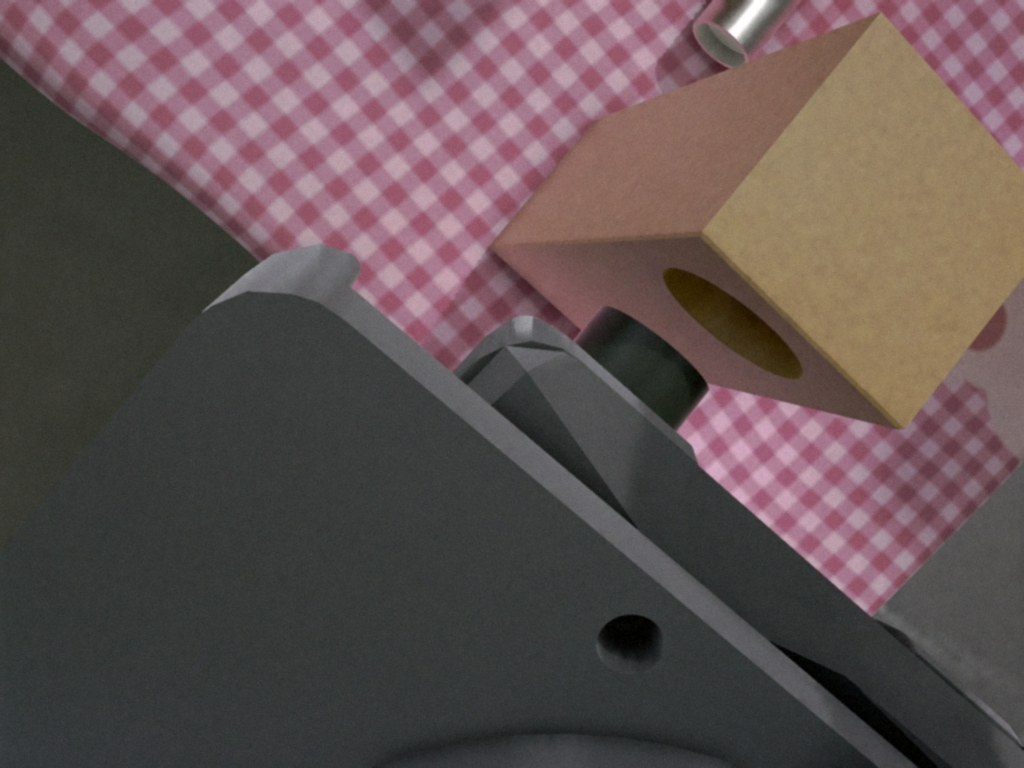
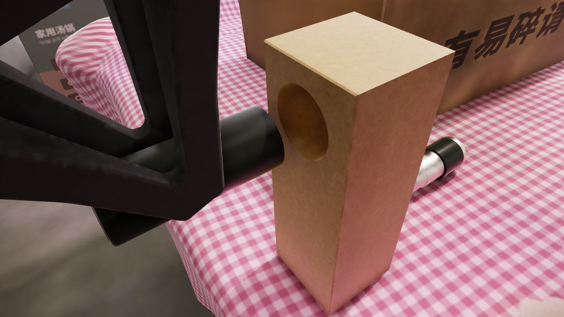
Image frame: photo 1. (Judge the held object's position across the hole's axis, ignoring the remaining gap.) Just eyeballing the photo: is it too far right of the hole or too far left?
It's too far left.
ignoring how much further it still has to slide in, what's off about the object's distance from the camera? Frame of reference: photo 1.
it's too far
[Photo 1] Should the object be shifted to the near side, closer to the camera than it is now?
Yes
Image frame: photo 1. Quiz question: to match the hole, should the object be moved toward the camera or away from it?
Toward it
